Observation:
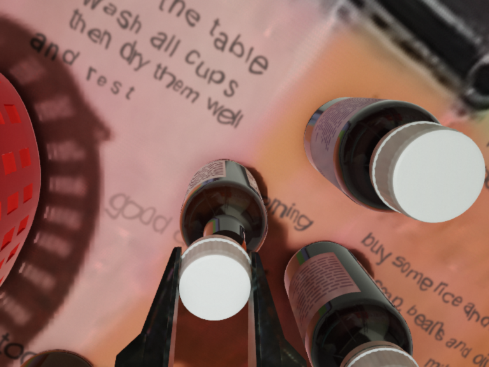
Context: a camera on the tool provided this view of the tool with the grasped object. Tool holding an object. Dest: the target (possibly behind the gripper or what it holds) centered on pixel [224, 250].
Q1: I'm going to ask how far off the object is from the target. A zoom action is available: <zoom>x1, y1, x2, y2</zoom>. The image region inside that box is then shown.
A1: <zoom>150, 210, 270, 330</zoom>
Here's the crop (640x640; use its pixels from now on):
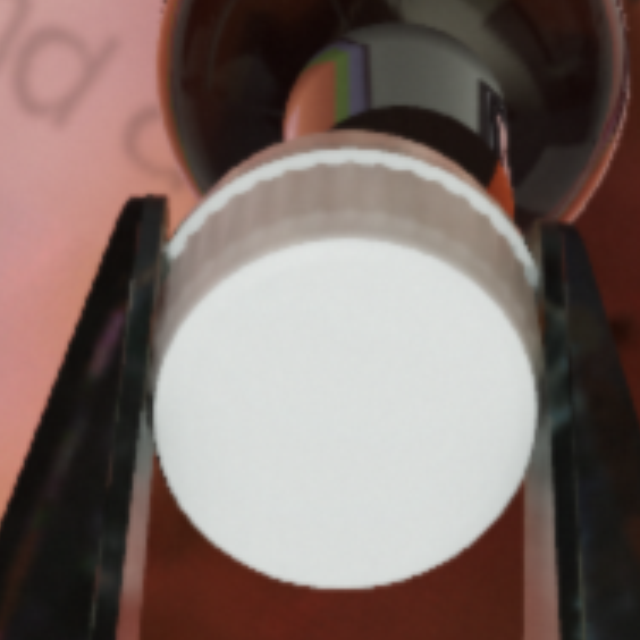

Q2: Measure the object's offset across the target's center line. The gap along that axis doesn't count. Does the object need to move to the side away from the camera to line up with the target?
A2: No

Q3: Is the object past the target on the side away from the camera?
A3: Yes

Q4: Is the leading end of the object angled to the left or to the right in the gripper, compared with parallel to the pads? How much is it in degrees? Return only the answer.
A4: 0°
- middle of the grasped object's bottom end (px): (347,297)
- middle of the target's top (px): (399,214)
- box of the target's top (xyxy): [284, 105, 513, 321]
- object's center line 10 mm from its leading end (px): (346,373)
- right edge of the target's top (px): (514,212)
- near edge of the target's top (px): (398,104)
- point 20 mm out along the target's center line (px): (404,352)
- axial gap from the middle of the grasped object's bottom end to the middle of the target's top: 0.90 cm
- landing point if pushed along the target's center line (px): (348,238)
